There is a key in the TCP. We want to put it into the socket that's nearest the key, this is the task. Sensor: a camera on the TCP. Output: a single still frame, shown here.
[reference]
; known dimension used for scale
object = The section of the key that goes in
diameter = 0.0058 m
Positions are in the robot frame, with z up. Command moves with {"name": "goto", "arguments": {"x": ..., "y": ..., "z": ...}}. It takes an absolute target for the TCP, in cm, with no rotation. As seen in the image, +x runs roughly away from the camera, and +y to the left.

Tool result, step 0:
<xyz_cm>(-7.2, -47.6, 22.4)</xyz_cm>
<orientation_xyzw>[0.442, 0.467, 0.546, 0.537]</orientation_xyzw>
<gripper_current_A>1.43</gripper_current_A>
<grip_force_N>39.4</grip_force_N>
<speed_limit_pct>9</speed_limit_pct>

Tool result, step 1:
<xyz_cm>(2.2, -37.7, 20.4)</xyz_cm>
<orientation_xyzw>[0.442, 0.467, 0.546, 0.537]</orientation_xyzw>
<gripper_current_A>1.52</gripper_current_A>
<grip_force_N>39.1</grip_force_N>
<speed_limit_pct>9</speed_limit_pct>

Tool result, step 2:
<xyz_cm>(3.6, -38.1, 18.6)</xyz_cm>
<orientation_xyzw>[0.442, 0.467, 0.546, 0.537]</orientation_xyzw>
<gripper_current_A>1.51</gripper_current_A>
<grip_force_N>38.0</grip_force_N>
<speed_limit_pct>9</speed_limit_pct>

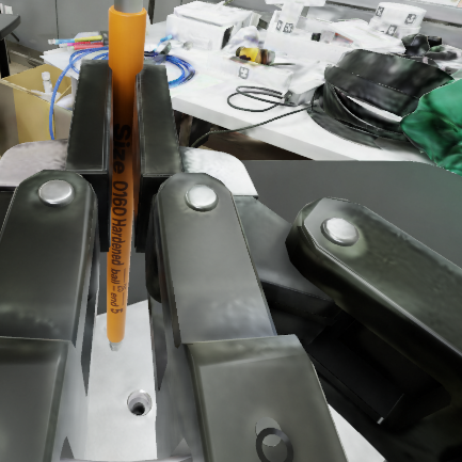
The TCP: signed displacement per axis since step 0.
(10.8, 9.5, -3.8)
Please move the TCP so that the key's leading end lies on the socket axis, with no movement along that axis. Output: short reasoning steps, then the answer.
Now at (3.6, -38.1, 18.6)
Move by (-0.2, -1.4, 0.0)
x: 3.6 - 0.2 = 3.4
y: -38.1 - 1.4 = -39.5
z: 18.6 + 0.0 = 18.6
Final answer: {"name": "goto", "arguments": {"x": 3.4, "y": -39.5, "z": 18.6}}
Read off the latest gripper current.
1.51 A
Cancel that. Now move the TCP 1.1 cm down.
{"name": "goto", "arguments": {"x": 3.6, "y": -38.1, "z": 17.5}}
